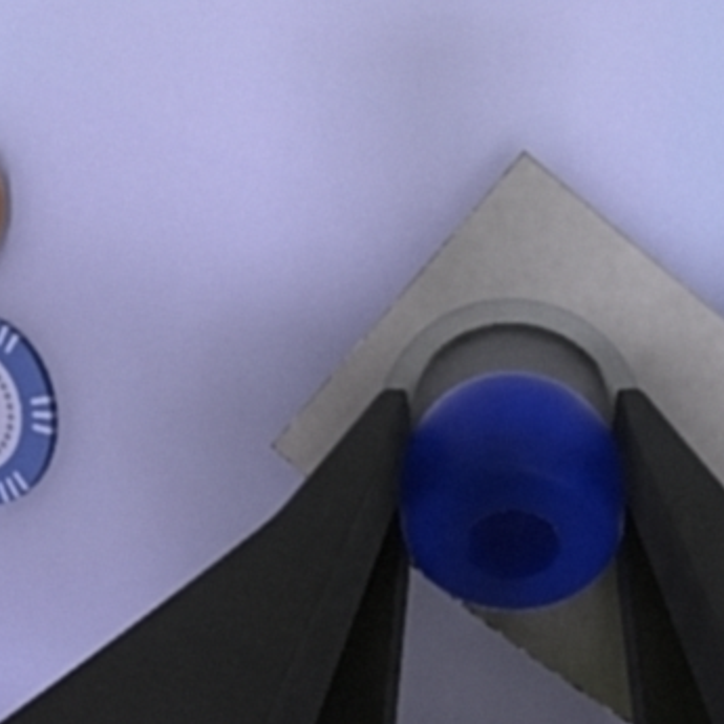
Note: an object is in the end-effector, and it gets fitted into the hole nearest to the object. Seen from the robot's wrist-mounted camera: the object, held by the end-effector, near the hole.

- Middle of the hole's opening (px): (510, 431)
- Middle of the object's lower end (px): (512, 444)
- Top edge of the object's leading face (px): (512, 366)
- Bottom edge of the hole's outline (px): (511, 536)
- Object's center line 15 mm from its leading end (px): (512, 513)
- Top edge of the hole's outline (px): (510, 322)
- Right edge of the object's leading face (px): (603, 443)
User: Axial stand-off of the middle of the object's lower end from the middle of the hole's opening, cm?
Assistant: Can't tell exactly from nearly end-on: probably 0.50 to 1.90 cm. A look from the side would settle it.
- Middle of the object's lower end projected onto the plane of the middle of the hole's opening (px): (512, 430)
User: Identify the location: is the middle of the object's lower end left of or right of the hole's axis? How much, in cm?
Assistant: 0.03 cm right
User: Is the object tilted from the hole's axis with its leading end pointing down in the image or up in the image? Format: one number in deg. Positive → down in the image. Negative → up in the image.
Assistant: -25
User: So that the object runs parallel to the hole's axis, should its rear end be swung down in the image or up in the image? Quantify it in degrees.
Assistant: 25° up
